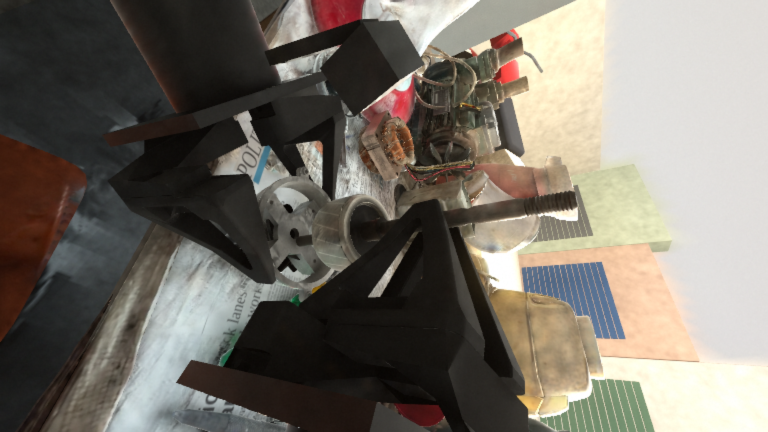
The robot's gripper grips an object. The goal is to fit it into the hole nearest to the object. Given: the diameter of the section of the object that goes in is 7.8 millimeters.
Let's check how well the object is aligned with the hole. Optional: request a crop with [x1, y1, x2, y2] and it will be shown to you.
[250, 190, 350, 290]
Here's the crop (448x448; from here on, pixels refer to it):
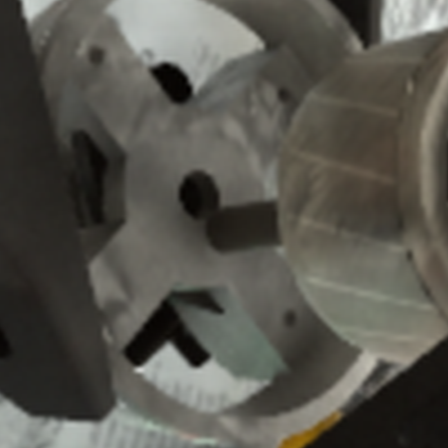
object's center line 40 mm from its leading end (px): [393, 204]
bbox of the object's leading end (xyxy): [205, 206, 245, 254]
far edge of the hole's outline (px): [218, 192]
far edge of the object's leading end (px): [245, 226]
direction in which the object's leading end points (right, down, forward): [-0.78, 0.15, 0.60]
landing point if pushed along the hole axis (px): [217, 231]
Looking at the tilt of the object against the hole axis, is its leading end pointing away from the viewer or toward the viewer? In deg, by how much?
away, 8°
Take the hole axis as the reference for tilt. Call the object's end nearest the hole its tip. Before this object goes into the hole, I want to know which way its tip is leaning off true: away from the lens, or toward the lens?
Away from the lens
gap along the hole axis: 1.9 mm
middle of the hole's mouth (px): [199, 195]
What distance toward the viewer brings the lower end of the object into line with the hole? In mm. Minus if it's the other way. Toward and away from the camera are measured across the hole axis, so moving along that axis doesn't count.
+2.4
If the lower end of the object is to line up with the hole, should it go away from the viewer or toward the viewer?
toward
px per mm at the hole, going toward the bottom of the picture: 6.2
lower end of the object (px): [225, 230]
